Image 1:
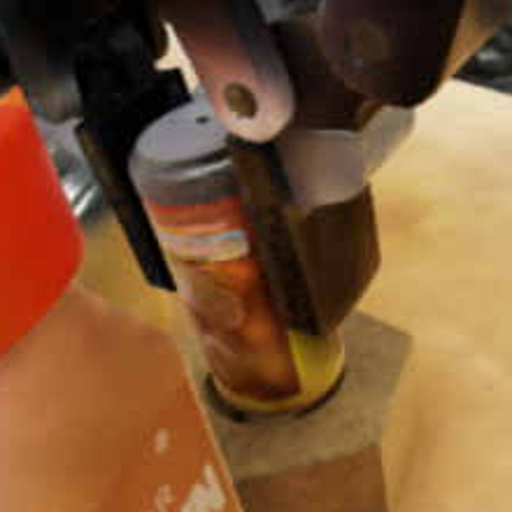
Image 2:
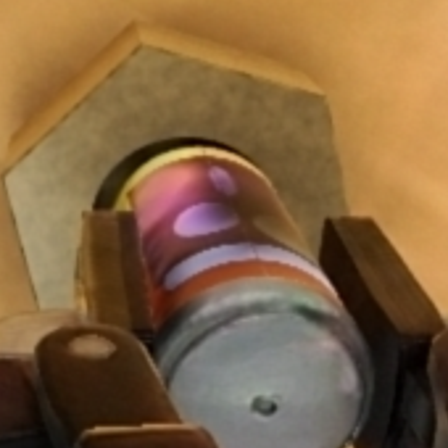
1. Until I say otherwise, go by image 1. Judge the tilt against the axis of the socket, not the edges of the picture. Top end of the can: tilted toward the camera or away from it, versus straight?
Toward

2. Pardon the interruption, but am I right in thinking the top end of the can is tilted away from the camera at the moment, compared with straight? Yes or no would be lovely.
No

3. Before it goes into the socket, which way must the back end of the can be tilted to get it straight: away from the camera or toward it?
The back end must be tilted 5.3° away from the camera.

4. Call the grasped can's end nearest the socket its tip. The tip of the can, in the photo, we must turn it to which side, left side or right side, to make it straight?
left

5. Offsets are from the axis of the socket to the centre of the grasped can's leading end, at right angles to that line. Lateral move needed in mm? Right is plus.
-1.7 mm

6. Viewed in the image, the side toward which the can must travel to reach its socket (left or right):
Left
